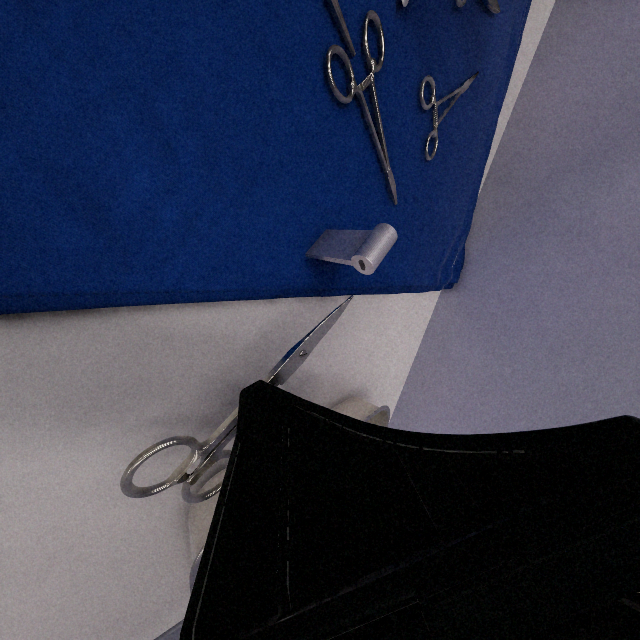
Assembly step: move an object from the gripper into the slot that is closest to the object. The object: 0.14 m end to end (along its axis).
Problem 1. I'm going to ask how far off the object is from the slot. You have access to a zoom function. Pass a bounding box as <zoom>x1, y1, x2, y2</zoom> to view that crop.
<zoom>290, 240, 400, 350</zoom>
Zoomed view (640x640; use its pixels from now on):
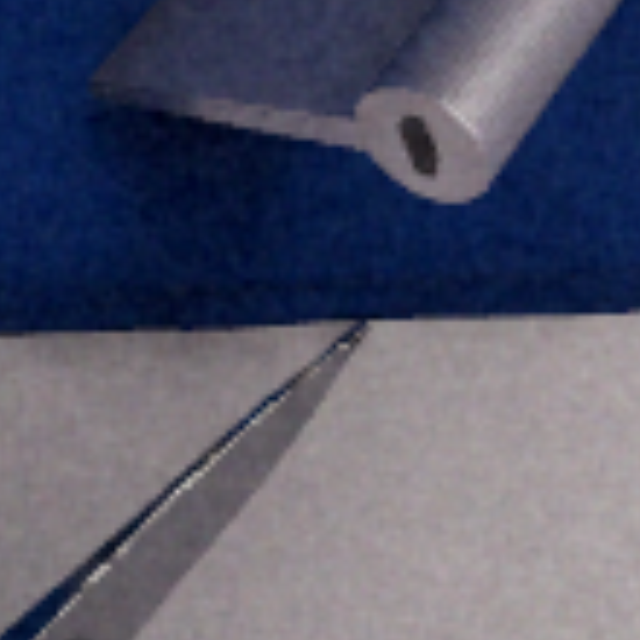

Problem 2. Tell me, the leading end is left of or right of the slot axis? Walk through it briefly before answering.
Leading end at (366, 324), slot at (420, 147)
Gap along the axis ≈ 23.7 mm
Pushed straight in, it lands at (480, 165)
Its miss has a component of 59.4 px right
Scale that way ≈ 8.89 px/mm
Offset = 59.4 / 8.89 = 6.7 mm
So: Right

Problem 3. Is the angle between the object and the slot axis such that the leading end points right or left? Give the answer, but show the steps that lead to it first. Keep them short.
Leading end at (366, 324)
30 mm back along its center line: (178, 527)
If it were straight, that would be at (205, 547)
The difference has a component of 33.3 px left
At about 9.99 px/mm, that's 33.3 / 9.99 = 3.3 mm
Its back end leans asin(3.3 / 30) = 6° that way, so its leading end points right
So: Right

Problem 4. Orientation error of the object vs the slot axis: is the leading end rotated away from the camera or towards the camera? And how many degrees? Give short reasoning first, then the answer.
If it were straight, the object would be seen about 64° from end-on
It's seen about 66° from end-on
Its back end leans 66 - 64 = 2° away from the camera, so its leading end points towards the camera
So: 2° towards

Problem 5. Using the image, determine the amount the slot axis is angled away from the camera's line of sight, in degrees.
57

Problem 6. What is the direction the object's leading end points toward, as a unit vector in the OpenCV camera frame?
[0.67, -0.71, 0.24]

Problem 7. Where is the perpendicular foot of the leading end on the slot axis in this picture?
(306, 300)
